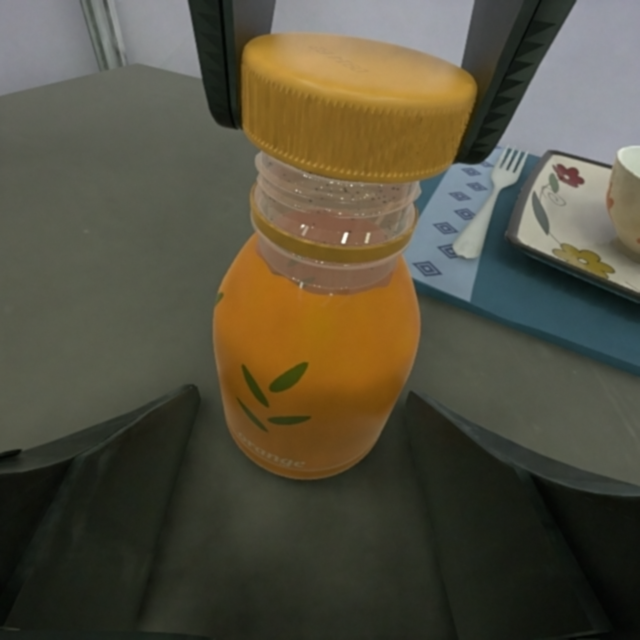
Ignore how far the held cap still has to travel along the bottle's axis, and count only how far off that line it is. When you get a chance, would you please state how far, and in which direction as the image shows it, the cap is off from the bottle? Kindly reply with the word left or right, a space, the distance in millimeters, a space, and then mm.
right 0.9 mm

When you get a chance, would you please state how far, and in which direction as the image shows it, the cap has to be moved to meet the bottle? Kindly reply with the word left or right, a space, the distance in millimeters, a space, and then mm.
left 0.9 mm

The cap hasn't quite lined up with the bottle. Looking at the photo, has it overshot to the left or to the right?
It has overshot to the right.

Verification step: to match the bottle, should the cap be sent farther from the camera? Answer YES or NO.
YES
